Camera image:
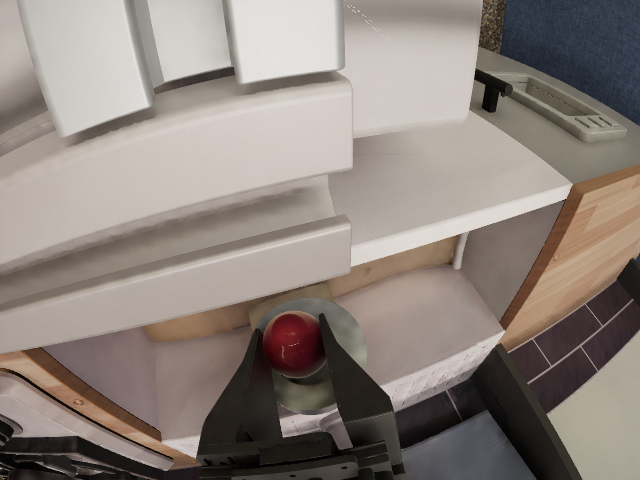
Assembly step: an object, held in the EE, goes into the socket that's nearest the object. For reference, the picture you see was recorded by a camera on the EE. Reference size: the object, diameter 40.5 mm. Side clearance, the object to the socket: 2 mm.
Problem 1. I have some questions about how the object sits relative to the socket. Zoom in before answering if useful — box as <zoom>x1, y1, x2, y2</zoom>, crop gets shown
<zoom>200, 300, 370, 470</zoom>
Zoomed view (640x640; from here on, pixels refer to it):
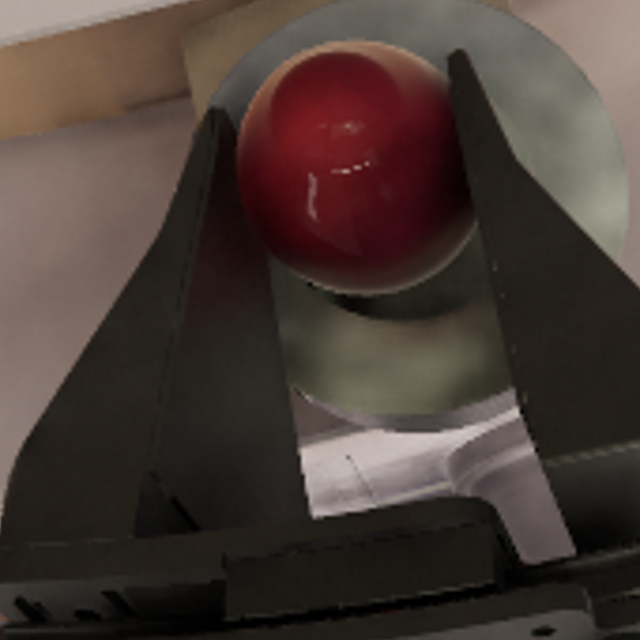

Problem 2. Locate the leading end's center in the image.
[368, 180]

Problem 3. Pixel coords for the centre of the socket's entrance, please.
[401, 192]

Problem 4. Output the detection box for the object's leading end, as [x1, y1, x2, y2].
[251, 70, 487, 296]

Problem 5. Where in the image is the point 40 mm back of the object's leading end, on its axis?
[333, 106]

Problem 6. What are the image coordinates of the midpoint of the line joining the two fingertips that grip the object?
[346, 105]

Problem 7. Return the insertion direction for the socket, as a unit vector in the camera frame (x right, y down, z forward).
[0.03, 0.56, 0.83]

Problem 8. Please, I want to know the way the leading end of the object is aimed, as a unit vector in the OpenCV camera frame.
[0.06, 0.55, 0.83]

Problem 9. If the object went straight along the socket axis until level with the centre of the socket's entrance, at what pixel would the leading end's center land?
[368, 182]

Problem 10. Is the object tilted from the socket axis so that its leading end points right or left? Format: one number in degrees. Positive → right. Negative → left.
2

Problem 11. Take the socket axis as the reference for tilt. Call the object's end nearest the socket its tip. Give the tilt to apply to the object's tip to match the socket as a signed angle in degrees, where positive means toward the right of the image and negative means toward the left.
-2°

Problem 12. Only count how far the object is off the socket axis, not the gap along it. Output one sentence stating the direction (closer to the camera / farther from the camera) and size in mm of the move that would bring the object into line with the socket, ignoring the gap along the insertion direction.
Move it 3.3 mm closer to the camera.

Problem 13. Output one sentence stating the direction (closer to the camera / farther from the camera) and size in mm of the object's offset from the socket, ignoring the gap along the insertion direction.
The object is 3.3 mm farther from the camera.

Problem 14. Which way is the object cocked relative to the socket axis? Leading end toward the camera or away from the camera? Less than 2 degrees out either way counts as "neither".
neither

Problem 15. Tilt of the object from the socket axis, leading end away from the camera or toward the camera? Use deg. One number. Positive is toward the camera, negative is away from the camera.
0

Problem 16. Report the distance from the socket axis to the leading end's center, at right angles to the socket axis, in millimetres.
5.8 mm
